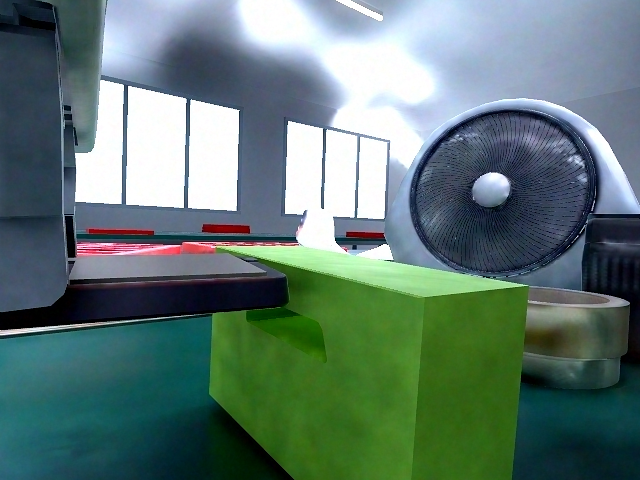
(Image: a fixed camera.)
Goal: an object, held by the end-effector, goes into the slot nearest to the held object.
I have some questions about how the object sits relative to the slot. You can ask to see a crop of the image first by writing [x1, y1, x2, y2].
[50, 80, 420, 450]
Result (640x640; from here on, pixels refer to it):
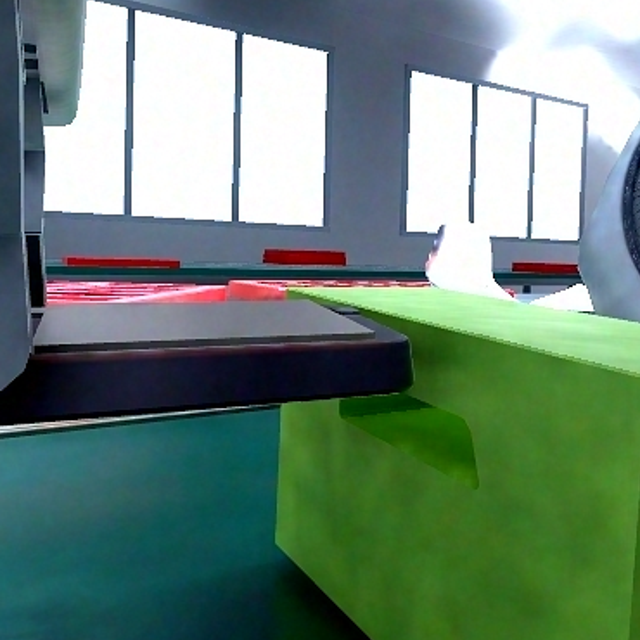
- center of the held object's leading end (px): (375, 339)
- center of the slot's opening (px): (400, 420)
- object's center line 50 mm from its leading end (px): (90, 352)
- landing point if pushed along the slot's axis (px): (395, 338)
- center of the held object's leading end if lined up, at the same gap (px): (380, 423)
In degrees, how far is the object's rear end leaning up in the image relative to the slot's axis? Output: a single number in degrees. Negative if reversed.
1
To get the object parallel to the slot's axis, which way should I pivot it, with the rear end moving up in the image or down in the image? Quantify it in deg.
down, 1 degree
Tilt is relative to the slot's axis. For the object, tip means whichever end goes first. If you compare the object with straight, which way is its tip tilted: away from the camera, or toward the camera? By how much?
Toward the camera, 9 degrees
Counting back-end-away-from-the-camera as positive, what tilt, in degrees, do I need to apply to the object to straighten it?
-9 degrees
